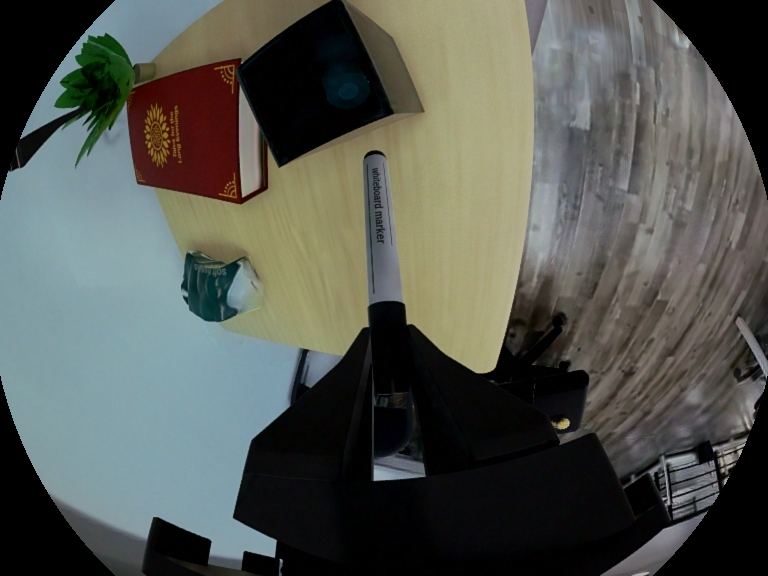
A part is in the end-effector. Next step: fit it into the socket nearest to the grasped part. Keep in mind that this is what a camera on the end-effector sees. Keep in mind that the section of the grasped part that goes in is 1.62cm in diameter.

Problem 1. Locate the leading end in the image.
(374, 157)
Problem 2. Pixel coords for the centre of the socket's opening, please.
(348, 91)
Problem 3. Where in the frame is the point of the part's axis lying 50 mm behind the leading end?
(379, 214)
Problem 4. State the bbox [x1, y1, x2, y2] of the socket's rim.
[338, 82, 358, 99]
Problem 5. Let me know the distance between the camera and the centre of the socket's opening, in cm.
25.3 cm
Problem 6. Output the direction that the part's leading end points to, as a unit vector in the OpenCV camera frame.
[-0.07, -0.91, 0.40]
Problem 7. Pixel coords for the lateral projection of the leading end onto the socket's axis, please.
(373, 150)
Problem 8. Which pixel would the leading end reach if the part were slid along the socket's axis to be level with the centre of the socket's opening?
(349, 97)
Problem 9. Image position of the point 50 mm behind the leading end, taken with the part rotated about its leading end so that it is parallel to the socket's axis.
(397, 215)
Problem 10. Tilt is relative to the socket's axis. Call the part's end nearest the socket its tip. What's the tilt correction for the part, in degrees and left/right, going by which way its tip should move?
10.5° left
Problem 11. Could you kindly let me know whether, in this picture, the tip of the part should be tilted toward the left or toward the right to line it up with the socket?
The tip should be tilted toward the left.
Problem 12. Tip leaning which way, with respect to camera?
Away from the camera.
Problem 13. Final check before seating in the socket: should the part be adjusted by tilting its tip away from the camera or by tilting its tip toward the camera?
It should be adjusted by tilting its tip 6.7° toward the camera.
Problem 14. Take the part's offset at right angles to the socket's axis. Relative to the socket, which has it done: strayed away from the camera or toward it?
away
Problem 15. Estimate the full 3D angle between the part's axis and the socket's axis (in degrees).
12.4 degrees
